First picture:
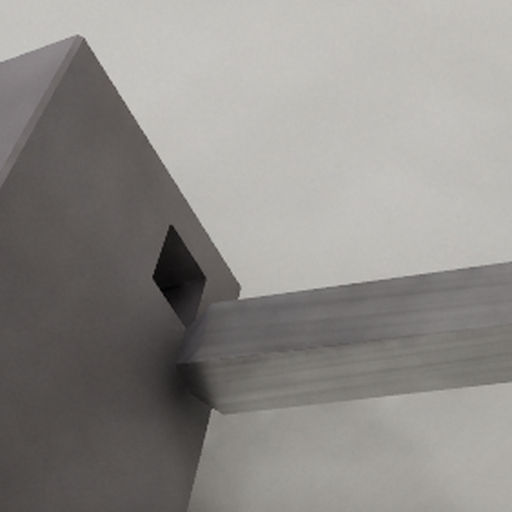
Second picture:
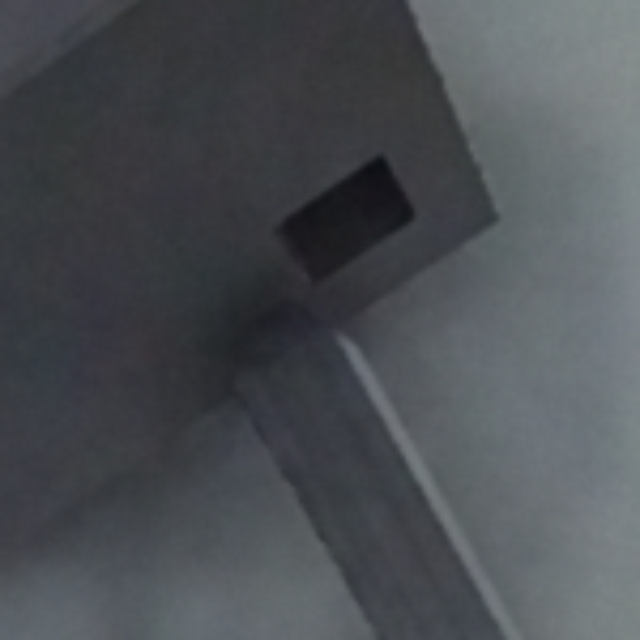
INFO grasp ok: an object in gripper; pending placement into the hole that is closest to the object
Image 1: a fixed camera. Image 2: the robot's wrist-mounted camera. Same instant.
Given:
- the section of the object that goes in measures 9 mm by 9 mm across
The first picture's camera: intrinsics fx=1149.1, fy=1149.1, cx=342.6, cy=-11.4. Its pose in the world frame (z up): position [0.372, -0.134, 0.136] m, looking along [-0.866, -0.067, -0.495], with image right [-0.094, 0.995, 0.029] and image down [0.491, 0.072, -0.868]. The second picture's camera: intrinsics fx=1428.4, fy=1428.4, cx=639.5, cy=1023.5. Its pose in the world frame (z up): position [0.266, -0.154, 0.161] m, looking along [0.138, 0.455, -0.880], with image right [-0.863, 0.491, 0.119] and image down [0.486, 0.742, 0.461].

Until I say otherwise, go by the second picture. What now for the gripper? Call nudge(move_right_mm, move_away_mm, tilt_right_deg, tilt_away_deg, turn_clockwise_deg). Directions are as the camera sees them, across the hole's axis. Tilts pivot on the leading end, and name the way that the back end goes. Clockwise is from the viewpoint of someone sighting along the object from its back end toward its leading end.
nudge(8.7, -5.4, 0, -8, 3)
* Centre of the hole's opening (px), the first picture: (180, 278)
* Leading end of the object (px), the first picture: (186, 362)
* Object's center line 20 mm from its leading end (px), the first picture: (352, 341)
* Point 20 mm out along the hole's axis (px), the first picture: (330, 235)
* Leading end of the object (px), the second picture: (271, 321)
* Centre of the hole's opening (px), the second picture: (346, 223)
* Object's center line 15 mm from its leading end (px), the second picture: (370, 495)
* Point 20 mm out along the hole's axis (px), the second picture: (479, 458)
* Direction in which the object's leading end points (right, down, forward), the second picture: [-0.49, -0.86, -0.16]
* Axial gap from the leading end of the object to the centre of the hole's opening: 0.5 mm
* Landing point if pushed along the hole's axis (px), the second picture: (268, 316)
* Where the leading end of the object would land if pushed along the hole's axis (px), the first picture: (182, 363)
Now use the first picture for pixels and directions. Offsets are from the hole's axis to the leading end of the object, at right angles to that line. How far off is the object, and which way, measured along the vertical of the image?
9.5 mm toward the bottom
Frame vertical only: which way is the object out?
Toward the bottom
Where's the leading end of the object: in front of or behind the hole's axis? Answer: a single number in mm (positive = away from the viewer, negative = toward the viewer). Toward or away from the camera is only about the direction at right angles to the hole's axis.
-4.0
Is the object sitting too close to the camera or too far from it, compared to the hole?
Too close
